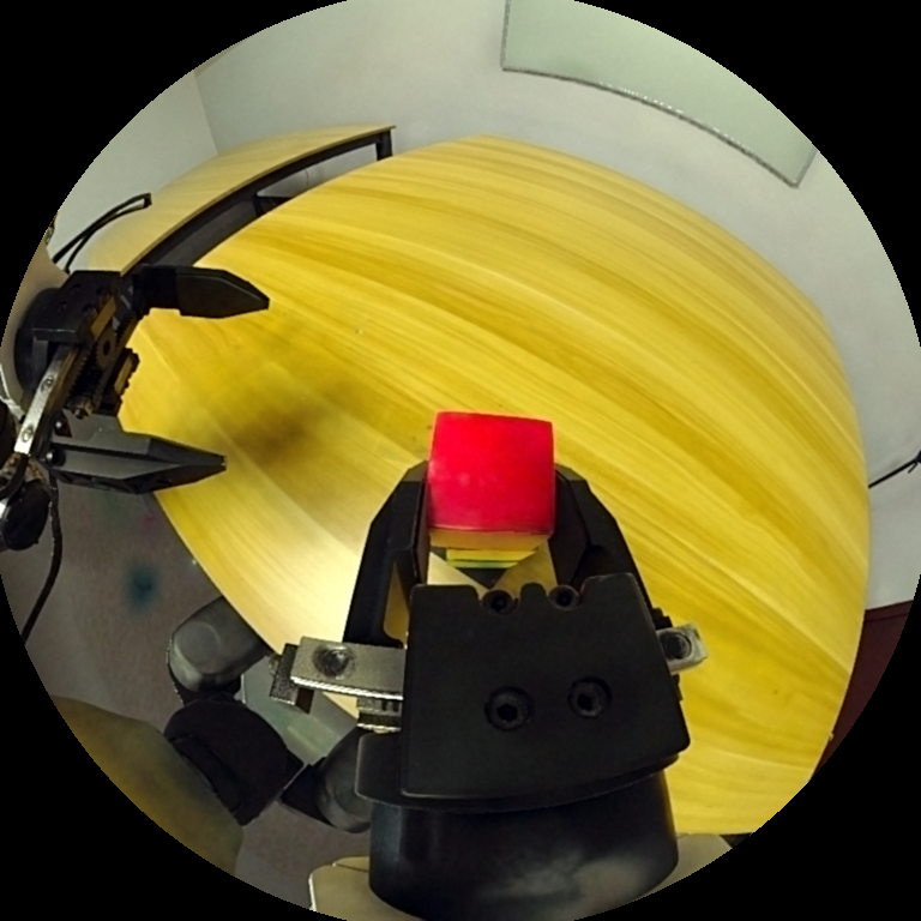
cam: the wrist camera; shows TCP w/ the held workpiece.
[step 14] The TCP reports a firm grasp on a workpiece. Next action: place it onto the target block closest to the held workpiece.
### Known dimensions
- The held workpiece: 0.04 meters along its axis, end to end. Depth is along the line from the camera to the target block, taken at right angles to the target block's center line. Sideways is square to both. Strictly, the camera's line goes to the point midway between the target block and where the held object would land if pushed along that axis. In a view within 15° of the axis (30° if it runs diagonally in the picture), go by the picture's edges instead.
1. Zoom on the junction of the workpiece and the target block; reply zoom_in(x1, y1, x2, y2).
zoom_in(390, 390, 610, 610)
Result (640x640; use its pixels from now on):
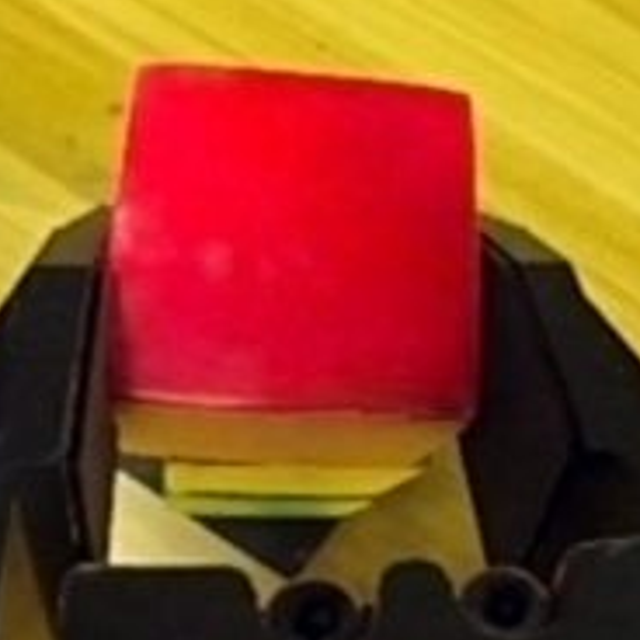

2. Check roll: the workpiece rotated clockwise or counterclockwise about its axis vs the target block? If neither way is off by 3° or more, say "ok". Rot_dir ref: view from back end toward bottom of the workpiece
clockwise

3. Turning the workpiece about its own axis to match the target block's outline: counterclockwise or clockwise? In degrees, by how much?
4° counterclockwise

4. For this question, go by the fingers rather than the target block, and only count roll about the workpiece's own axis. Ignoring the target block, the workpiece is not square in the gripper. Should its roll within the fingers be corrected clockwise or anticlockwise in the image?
Anticlockwise

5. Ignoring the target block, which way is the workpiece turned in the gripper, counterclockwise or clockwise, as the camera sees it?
It's turned clockwise in the gripper.

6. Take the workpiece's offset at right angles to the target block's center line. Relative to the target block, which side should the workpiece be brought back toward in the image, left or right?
Right

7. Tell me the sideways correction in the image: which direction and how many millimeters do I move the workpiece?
Right, 4.6 mm

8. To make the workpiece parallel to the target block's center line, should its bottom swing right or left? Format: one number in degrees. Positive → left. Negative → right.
1

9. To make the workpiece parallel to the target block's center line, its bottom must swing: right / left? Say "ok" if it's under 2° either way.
ok
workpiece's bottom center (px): (271, 330)
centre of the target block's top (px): (301, 339)
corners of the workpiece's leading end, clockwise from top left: (150, 193), (408, 216), (401, 475), (119, 452)
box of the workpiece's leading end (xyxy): [119, 193, 408, 475]
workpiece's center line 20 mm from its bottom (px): (285, 288)
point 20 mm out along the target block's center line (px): (323, 299)
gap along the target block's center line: 1.8 mm
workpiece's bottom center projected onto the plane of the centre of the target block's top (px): (270, 333)
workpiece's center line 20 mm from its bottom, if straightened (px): (288, 288)
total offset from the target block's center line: 4.7 mm
